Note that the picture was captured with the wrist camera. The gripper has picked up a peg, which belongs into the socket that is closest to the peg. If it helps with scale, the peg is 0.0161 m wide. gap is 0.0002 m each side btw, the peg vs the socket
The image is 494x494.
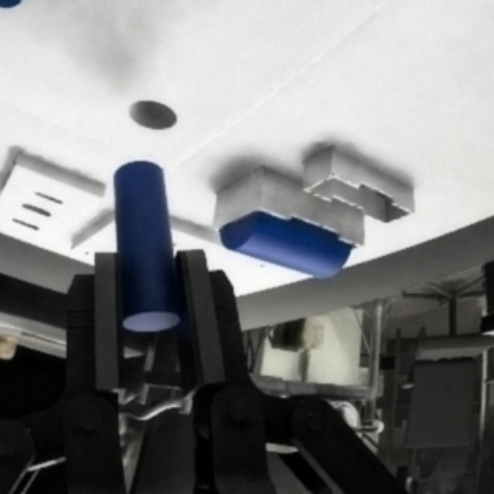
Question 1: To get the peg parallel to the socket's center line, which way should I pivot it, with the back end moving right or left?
Left

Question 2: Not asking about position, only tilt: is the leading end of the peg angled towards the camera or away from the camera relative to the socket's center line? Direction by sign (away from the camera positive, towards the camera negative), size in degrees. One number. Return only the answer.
13

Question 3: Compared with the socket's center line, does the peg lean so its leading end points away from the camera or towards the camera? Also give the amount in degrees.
Away, 13 degrees

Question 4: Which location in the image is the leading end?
(138, 175)

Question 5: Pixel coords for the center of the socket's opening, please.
(152, 115)

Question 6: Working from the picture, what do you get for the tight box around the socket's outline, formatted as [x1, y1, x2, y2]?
[128, 101, 176, 129]

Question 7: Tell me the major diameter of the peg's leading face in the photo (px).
51 px

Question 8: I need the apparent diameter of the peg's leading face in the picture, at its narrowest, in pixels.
31 px

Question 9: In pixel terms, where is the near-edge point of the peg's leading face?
(141, 159)

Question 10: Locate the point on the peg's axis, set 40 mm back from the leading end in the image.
(148, 291)

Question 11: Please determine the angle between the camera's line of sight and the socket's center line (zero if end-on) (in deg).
57 degrees

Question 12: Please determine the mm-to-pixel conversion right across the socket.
2.9

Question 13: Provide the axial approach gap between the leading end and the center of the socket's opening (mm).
23 mm

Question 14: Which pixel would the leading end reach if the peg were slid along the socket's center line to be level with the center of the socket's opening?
(152, 116)
